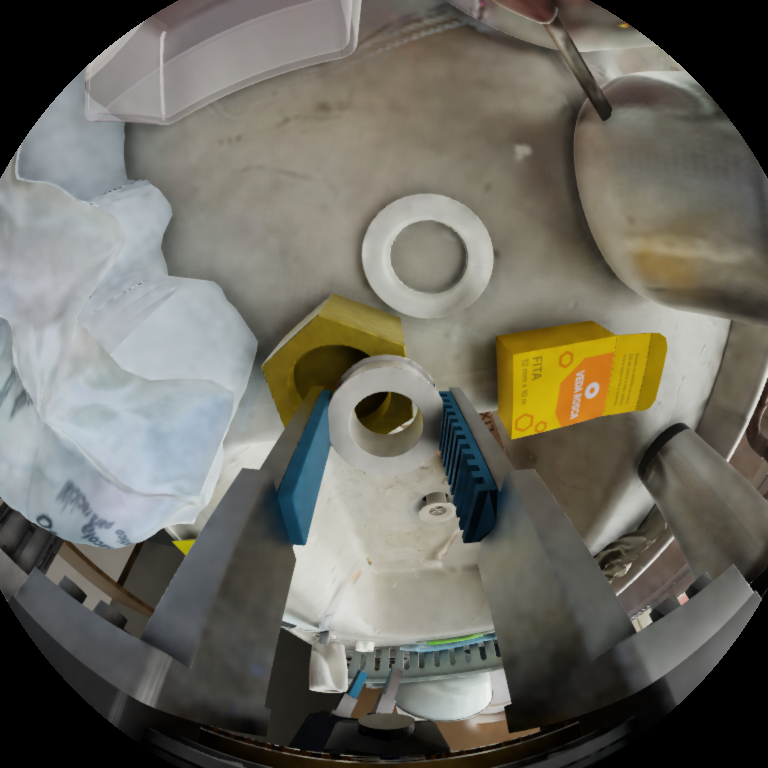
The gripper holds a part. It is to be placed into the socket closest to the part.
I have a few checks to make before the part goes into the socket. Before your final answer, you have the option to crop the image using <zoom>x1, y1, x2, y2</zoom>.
<zoom>220, 250, 570, 600</zoom>
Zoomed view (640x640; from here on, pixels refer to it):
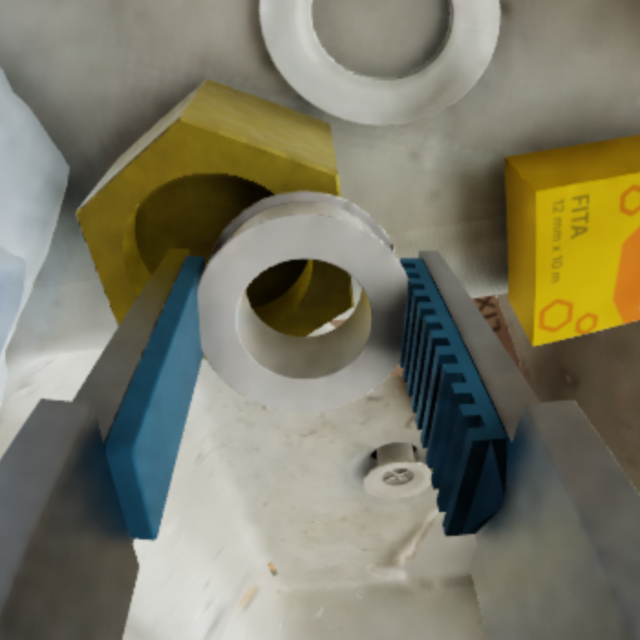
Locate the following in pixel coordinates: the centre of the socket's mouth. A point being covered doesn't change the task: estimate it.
(215, 262)
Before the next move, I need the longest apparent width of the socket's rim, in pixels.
191
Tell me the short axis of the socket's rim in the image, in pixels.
161
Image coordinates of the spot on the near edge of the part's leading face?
(318, 191)
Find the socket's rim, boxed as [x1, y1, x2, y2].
[122, 173, 311, 337]
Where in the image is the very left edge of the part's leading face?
(207, 272)
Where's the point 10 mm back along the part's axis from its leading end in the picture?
(304, 308)
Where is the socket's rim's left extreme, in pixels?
(122, 250)
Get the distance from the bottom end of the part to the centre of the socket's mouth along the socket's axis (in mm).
4.0
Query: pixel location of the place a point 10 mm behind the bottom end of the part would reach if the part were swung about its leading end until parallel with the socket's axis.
(303, 317)
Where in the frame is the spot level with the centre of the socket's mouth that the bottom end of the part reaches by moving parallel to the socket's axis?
(303, 273)
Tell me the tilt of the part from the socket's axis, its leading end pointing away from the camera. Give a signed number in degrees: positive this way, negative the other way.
11
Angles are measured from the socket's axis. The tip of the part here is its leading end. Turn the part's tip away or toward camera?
toward
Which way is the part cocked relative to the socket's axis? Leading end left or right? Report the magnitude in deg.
1 degree right
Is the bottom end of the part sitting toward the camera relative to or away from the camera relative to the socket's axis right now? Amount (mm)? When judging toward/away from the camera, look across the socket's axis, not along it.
0.0 mm
